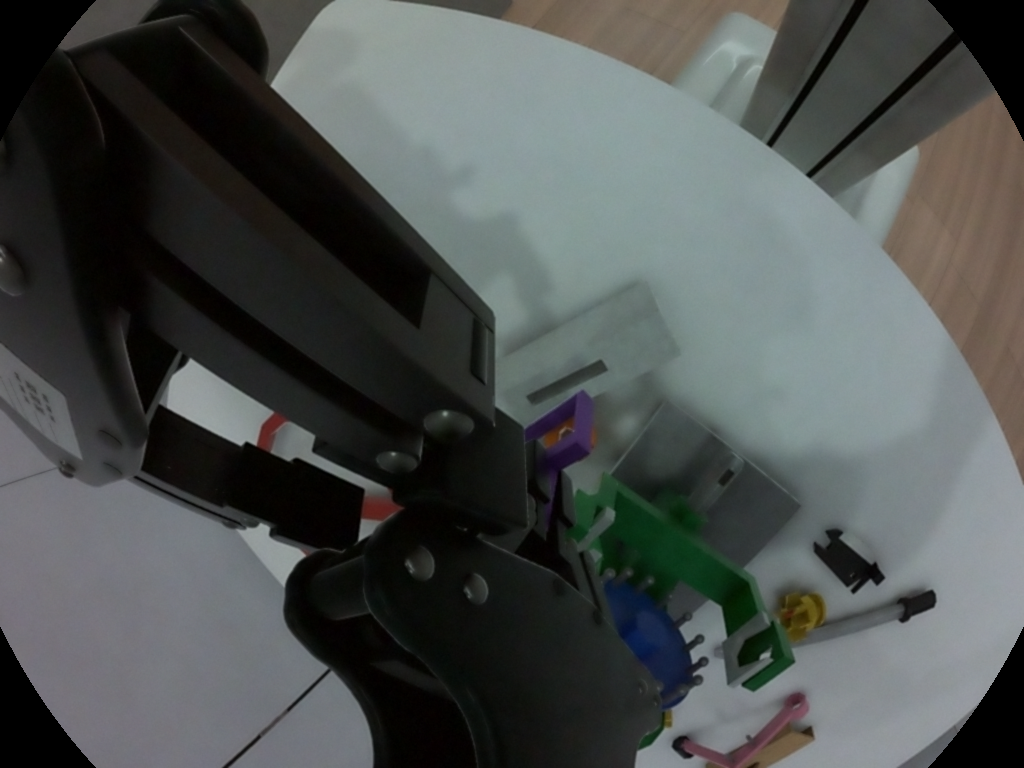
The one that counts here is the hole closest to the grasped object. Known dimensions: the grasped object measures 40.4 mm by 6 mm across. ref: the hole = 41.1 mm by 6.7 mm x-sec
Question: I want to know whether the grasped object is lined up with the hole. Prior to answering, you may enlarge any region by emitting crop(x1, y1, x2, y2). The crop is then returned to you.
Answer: crop(450, 220, 670, 440)
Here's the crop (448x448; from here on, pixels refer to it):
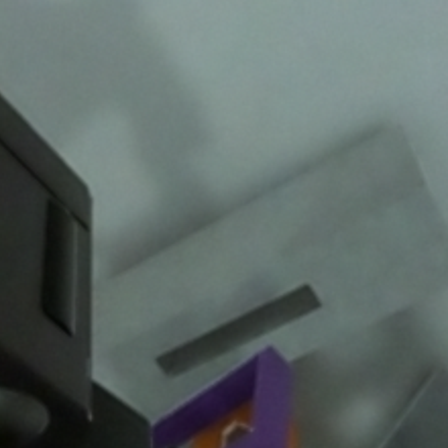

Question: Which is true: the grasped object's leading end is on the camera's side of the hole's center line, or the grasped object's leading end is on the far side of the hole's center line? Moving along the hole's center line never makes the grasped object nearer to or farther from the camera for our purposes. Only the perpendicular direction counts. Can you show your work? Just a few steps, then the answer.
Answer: Leading end at (192, 407), hole at (235, 333)
Gap along the axis ≈ 44.4 mm
Pushed straight in, it lands at (215, 280)
Its miss has a component of 49.0 px towards the camera
Scale that way ≈ 3.87 px/mm
Offset = 49.0 / 3.87 = 12.7 mm
Final answer: Camera's side

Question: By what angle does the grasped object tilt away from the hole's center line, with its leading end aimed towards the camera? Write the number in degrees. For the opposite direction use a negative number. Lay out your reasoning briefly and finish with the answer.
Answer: Leading end at (192, 407)
10 mm back along its center line: (183, 446)
If it were straight, that would be at (185, 445)
The difference has a component of 1.2 px away from the camera
At about 4.65 px/mm, that's 1.2 / 4.65 = 0.3 mm
Its tail end leans asin(0.3 / 10) = 2° that way, so its leading end points towards the camera
Final answer: 2

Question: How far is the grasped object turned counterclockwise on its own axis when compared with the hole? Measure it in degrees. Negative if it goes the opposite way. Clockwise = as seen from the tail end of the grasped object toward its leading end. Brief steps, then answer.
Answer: Across its leading end, its midline runs from (182, 398) to (202, 416)
Matched to the hole, that would run from (184, 397) to (200, 417)
So it's rolled about 11° counterclockwise
Final answer: 11

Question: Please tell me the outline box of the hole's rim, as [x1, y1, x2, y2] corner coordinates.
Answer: [153, 282, 323, 379]

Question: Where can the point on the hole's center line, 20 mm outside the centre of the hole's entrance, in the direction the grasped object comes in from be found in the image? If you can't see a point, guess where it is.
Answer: (228, 386)

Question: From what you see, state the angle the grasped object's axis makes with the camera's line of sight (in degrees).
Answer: 40°

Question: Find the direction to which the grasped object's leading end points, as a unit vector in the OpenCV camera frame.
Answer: [0.20, -0.56, 0.80]
